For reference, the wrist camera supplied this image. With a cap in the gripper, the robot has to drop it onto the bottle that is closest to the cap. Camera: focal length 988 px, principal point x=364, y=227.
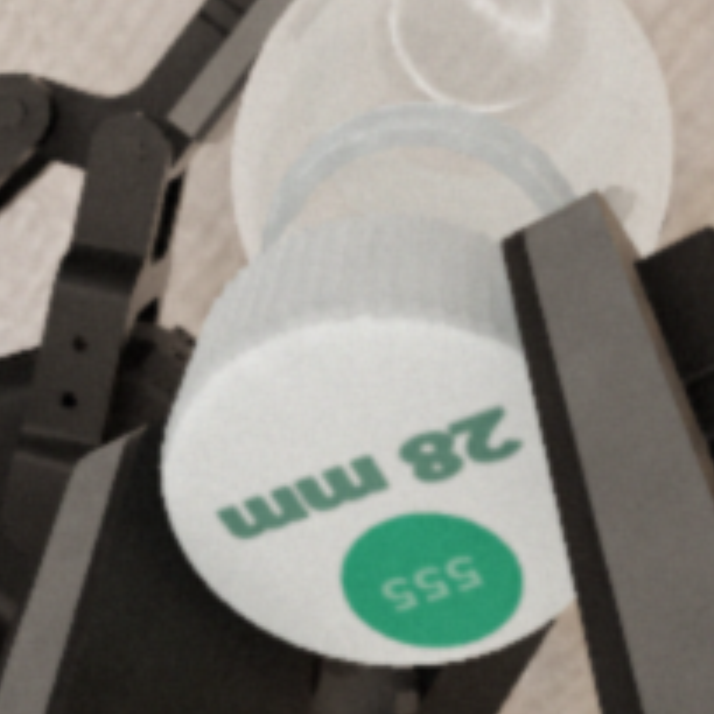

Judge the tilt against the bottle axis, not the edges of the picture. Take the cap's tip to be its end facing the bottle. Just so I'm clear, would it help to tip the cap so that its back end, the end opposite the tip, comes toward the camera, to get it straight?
Yes

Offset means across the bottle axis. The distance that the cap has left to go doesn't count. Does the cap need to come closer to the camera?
Yes.

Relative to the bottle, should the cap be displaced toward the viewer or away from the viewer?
Toward the viewer

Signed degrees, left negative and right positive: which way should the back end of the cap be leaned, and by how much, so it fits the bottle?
-6°

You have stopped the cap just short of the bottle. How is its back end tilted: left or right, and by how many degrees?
Right, 6°
